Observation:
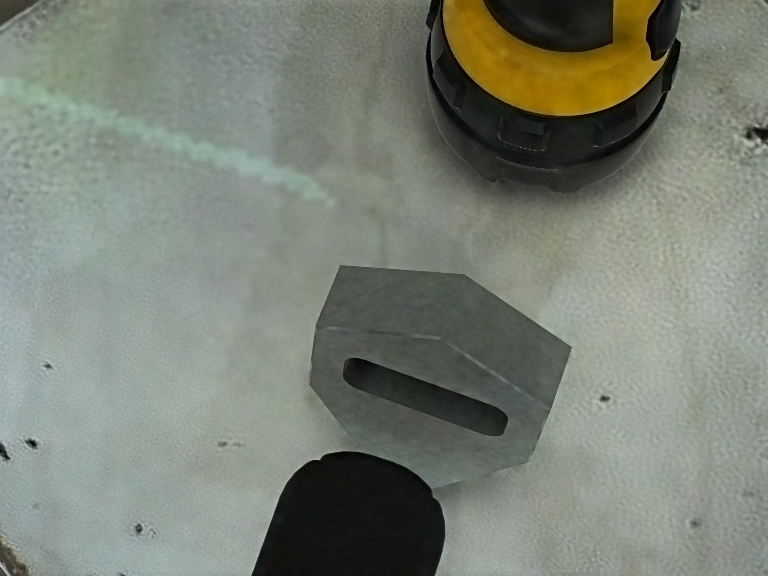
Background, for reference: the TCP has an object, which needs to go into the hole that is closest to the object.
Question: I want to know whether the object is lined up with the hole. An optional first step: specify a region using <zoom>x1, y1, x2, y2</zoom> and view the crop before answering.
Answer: <zoom>230, 236, 570, 576</zoom>
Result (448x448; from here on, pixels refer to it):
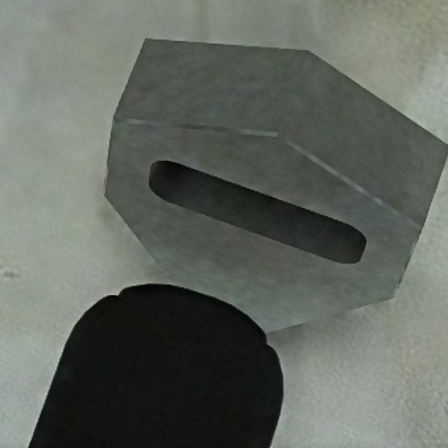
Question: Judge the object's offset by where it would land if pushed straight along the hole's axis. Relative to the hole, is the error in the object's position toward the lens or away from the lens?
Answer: Away from the lens
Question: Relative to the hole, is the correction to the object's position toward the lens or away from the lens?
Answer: Toward the lens
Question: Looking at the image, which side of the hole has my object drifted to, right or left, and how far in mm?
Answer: Left, 4 mm
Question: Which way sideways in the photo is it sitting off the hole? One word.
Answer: left
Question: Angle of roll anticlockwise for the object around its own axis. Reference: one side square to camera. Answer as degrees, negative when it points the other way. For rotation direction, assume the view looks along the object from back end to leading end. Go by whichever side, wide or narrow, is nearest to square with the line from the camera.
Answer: 2
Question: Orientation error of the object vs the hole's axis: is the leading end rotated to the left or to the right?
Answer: Left
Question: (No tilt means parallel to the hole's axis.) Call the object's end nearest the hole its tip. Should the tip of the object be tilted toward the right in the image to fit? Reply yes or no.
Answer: yes
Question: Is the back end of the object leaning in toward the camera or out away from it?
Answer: toward
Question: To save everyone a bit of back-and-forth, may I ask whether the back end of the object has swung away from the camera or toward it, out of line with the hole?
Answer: Toward
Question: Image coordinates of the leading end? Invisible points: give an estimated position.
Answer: [198, 300]
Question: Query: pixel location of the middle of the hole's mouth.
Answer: [256, 212]
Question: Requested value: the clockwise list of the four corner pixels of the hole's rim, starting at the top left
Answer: [152, 154], [370, 232], [357, 269], [146, 194]
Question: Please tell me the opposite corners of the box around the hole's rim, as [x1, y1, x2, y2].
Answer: [146, 154, 370, 269]
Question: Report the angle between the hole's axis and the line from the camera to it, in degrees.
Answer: 66°
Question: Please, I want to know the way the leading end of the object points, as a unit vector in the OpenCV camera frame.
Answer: [0.29, -0.82, 0.50]
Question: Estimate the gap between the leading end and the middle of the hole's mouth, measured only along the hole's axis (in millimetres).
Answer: 18 mm
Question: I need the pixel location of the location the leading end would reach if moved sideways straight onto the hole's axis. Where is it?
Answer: [223, 301]
